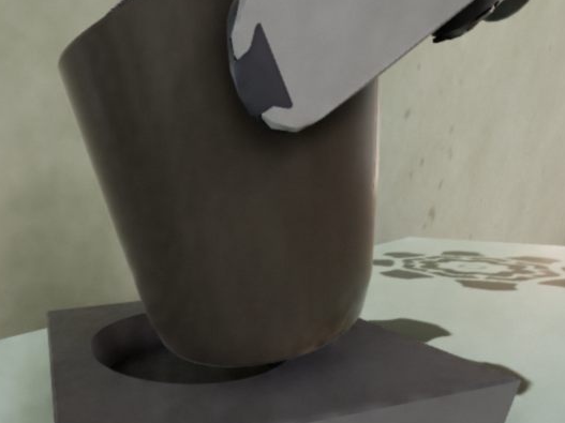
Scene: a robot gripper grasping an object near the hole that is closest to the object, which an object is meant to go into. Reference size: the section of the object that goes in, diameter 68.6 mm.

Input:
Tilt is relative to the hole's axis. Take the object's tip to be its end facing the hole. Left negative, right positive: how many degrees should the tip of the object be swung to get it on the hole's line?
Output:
-12.8°

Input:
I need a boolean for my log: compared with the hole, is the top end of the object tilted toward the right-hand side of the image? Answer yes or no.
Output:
no

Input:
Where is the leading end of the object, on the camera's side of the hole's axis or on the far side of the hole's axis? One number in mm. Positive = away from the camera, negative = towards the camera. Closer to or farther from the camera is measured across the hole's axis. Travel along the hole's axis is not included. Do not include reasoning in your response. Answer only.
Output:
0

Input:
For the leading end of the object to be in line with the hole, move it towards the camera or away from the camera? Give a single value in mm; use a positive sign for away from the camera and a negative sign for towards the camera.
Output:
0

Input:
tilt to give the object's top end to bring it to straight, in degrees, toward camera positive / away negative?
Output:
-8.7°

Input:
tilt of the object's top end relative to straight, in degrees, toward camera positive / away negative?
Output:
+8.7°

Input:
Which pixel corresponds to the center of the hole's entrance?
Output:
[188, 337]

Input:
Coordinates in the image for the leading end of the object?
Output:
[253, 314]

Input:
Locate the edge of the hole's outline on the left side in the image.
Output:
[94, 335]

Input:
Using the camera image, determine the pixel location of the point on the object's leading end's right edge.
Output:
[359, 295]

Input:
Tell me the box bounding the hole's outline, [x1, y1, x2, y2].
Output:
[90, 309, 293, 384]

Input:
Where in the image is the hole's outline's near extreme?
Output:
[177, 383]

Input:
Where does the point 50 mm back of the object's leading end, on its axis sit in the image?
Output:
[225, 152]

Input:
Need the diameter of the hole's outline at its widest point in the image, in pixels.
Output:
203 px

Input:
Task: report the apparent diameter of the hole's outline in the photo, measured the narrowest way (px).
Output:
75 px

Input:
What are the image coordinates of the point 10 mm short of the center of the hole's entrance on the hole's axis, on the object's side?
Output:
[188, 310]

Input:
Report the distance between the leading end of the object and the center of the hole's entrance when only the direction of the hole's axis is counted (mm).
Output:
9 mm

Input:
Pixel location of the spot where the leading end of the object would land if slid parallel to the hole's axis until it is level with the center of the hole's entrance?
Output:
[251, 340]

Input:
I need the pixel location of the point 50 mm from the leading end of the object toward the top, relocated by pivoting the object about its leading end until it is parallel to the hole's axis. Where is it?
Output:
[266, 144]

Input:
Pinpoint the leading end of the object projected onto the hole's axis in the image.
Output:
[188, 313]
